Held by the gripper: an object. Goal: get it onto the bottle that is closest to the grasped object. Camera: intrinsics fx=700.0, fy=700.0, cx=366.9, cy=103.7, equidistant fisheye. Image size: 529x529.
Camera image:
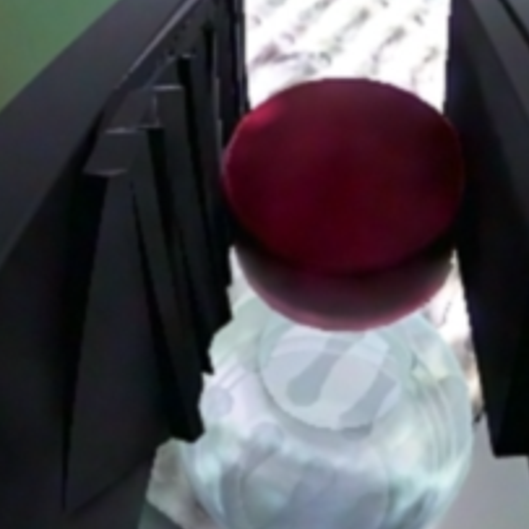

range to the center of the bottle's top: 10.2 cm

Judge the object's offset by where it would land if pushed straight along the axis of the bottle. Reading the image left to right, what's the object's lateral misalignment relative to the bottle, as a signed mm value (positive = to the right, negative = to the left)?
-1 mm

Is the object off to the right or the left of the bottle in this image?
The left
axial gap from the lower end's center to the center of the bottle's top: 26 mm
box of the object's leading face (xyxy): [234, 149, 454, 335]
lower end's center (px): x=344, y=235
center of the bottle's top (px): x=335, y=355
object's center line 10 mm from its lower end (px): x=344, y=184
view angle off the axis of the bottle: 20°

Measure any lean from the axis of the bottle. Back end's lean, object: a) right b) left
b

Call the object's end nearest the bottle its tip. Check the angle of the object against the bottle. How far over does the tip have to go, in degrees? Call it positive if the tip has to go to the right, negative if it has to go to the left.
-4°
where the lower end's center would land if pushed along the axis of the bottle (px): x=334, y=320

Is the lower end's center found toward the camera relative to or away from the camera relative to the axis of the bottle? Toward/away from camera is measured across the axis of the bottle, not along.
away

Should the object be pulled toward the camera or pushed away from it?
pulled
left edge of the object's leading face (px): x=237, y=223
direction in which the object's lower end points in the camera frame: [-0.02, 0.67, 0.74]
